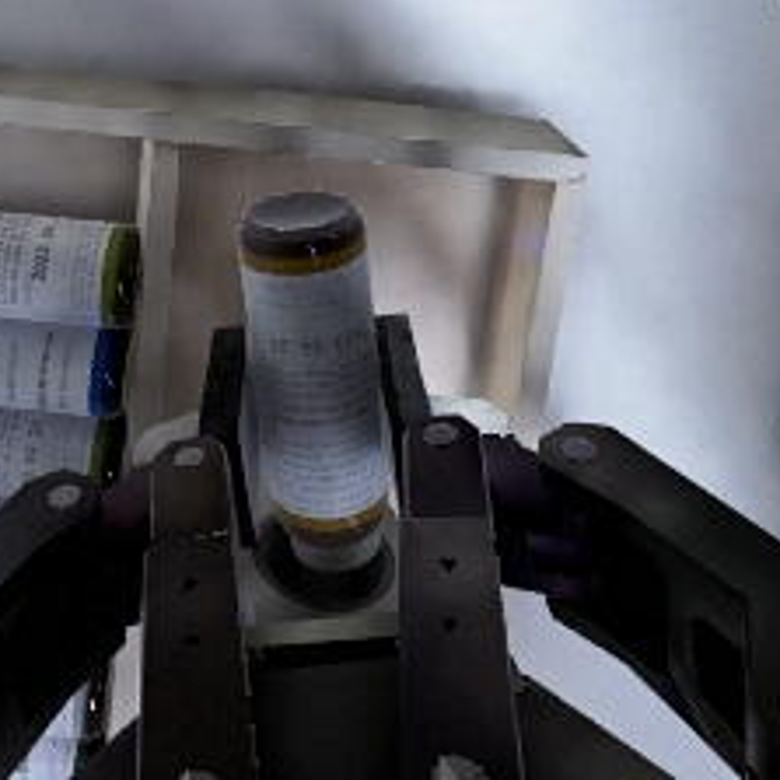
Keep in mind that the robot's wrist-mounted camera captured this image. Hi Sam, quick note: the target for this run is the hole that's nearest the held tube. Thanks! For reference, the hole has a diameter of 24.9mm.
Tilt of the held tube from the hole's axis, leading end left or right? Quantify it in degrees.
right, 13 deg
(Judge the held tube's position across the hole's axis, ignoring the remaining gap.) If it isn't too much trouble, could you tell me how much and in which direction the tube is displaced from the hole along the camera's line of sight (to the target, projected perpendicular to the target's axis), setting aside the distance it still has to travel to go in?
2 mm away from the camera
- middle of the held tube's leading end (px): [335, 538]
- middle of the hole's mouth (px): [323, 553]
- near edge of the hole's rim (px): [316, 601]
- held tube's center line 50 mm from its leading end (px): [310, 313]
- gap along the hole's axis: 2 mm
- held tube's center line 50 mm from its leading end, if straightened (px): [369, 316]
